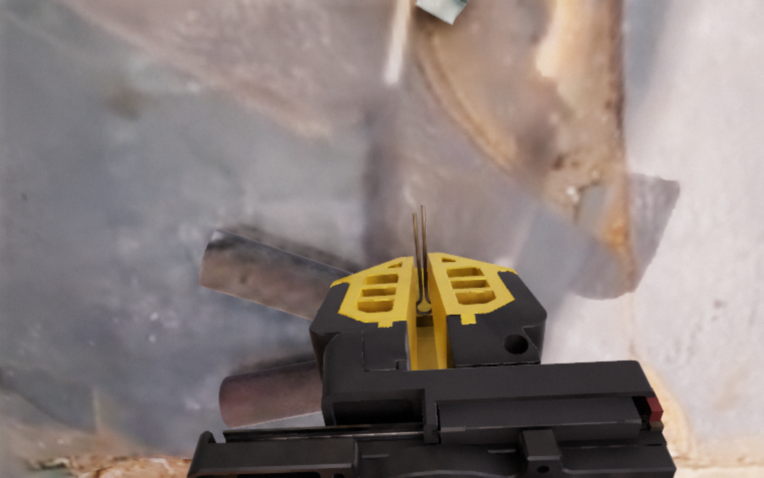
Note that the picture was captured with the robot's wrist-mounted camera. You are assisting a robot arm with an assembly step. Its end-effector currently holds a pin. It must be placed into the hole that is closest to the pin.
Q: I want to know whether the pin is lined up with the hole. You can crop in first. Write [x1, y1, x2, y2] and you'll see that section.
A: [380, 250, 480, 350]
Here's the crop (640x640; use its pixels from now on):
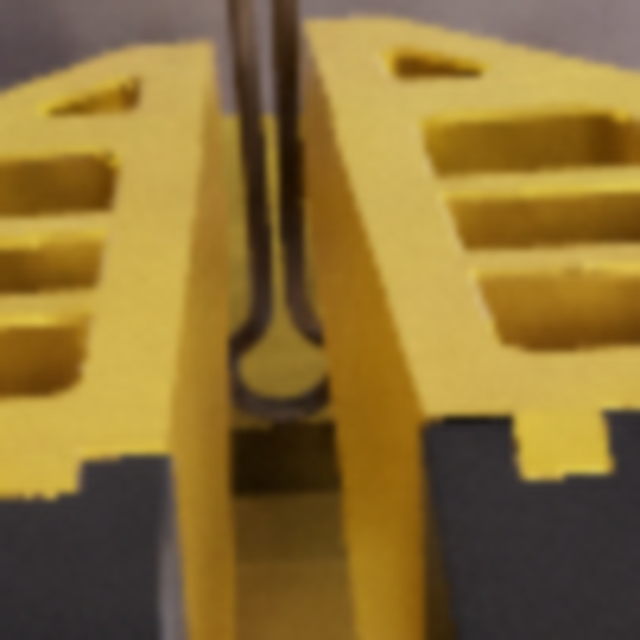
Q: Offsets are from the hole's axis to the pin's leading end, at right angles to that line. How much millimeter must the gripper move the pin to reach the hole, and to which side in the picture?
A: 2 mm to the right
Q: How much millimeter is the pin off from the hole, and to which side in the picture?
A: 2 mm to the left
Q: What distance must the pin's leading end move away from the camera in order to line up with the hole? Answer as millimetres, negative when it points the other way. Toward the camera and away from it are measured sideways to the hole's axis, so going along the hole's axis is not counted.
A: 0
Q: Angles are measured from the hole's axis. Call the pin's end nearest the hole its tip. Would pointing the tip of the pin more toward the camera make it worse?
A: Yes
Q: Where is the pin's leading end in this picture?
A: [286, 419]
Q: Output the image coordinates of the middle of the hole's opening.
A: [317, 455]
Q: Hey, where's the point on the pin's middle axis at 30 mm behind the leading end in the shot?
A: [261, 10]
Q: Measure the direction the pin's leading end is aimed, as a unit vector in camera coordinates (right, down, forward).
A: [0.09, 0.84, 0.54]
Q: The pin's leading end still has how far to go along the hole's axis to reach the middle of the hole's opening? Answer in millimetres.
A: 3 mm
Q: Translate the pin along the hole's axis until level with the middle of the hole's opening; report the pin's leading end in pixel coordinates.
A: [288, 451]
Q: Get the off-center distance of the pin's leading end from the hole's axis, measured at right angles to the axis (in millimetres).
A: 2 mm
